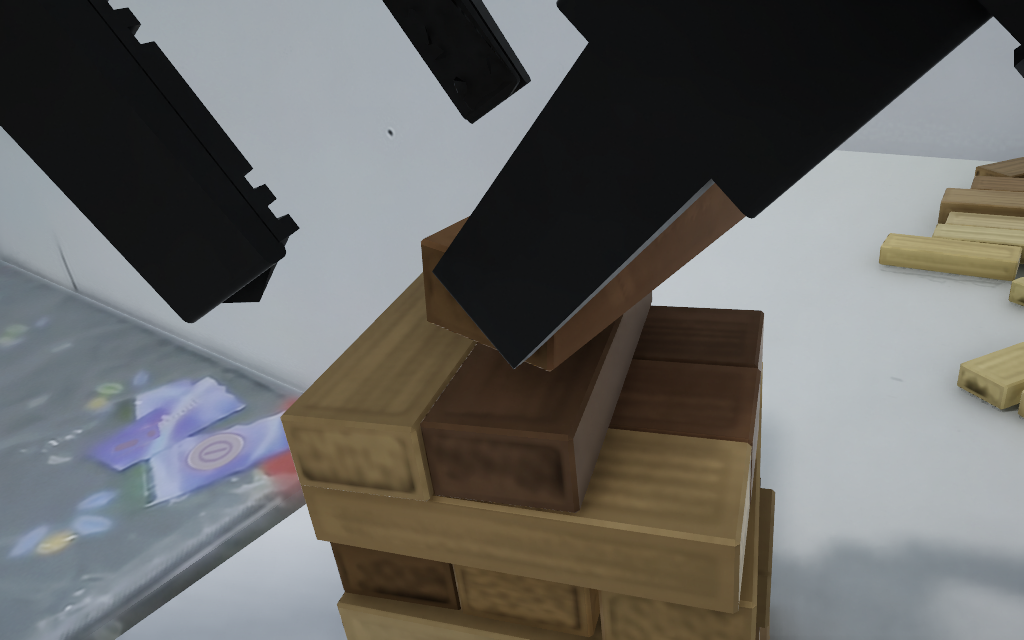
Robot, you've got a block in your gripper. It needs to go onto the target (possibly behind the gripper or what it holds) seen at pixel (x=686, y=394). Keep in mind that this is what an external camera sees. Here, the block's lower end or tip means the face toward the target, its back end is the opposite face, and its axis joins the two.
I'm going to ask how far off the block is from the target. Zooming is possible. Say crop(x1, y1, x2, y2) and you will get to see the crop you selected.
crop(390, 0, 970, 580)
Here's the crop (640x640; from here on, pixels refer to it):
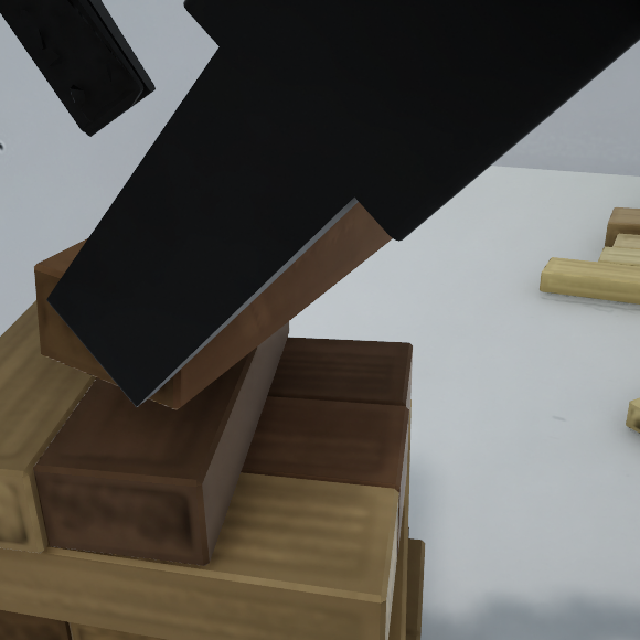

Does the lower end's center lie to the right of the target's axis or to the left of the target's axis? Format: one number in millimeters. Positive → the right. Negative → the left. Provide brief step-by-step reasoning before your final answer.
Lower end at [245, 286], target at [327, 435]
Gap along the axis ≈ 21.9 mm
Pushed straight on, it lands at [252, 412]
Its miss has a component of 74.3 px to the left
Scale that way ≈ 6.52 px/mm
Offset = 74.3 / 6.52 = 11.4 mm
So: -11.4

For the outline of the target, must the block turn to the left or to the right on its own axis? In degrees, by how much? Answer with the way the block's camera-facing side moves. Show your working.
Across its lower end, its midline runs from [184, 268] to [311, 306]
Matched to the target, that would run from [173, 277] to [319, 296]
So it's rolled about 19° to the left
So: right, 19°

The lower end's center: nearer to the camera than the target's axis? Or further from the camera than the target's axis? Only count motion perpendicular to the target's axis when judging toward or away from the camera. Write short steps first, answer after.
Lower end at [245, 286], target at [327, 435]
Gap along the axis ≈ 21.9 mm
Pushed straight on, it lands at [252, 412]
Its miss has a component of 24.7 px further from the camera
Scale that way ≈ 3.43 px/mm
Offset = 24.7 / 3.43 = 7.2 mm
So: further

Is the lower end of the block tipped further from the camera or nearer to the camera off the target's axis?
further

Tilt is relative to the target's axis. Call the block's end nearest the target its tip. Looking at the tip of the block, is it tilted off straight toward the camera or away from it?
Away
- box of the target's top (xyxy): [238, 393, 409, 486]
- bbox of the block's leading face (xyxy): [37, 205, 403, 414]
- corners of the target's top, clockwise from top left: [267, 393], [409, 402], [401, 486], [238, 471]
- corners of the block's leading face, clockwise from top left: [37, 356], [287, 205], [403, 232], [177, 414]
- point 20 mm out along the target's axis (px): [326, 315]
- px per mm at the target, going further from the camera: 3.6
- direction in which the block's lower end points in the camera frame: [0.01, 0.86, 0.51]
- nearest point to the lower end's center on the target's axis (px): [326, 302]
